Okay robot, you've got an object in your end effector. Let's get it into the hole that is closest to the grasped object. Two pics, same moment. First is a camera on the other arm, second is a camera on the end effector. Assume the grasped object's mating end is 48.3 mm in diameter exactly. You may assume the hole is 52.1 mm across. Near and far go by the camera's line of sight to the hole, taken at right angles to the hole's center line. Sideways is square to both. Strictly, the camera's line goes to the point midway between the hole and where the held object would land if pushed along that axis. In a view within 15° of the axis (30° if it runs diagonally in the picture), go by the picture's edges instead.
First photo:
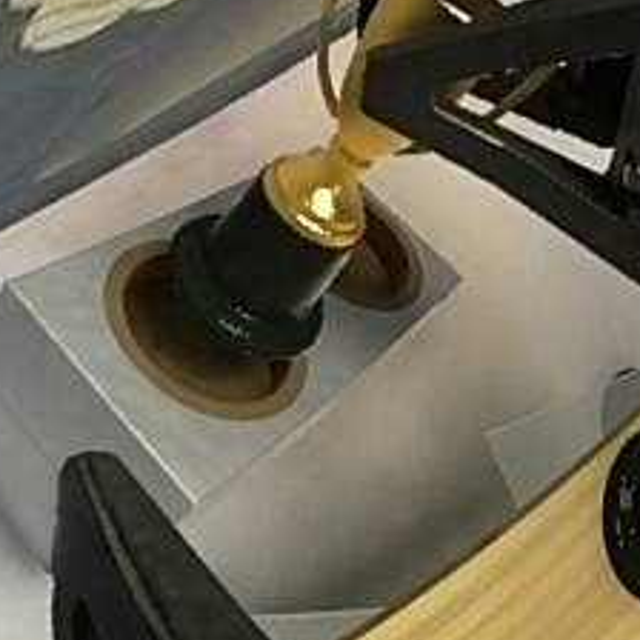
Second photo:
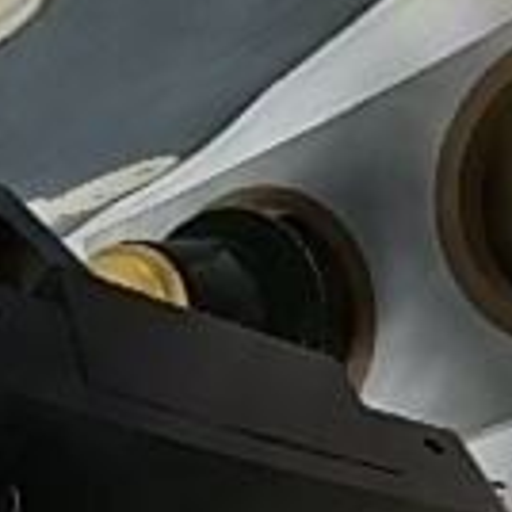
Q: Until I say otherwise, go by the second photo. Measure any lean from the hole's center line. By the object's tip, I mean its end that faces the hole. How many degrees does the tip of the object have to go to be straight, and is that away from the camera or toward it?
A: 1.7°, toward the camera

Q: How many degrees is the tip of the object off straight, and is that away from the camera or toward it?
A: 1.7°, away from the camera

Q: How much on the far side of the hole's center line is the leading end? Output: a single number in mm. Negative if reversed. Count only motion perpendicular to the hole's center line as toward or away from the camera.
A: -4

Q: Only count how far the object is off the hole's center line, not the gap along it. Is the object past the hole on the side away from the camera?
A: No

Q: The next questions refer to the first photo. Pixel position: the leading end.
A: (247,285)

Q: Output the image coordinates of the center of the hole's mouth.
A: (209,324)

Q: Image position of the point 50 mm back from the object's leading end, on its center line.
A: (354,147)

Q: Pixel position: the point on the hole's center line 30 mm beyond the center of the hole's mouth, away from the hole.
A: (265,248)

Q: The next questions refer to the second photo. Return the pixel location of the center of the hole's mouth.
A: (252,325)

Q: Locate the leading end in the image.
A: (226,320)

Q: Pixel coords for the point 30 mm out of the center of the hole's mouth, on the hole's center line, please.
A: (163,320)

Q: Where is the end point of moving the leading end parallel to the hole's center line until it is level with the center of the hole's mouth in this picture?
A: (267,322)

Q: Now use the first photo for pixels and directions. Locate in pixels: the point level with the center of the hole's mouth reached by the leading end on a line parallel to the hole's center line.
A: (220,321)
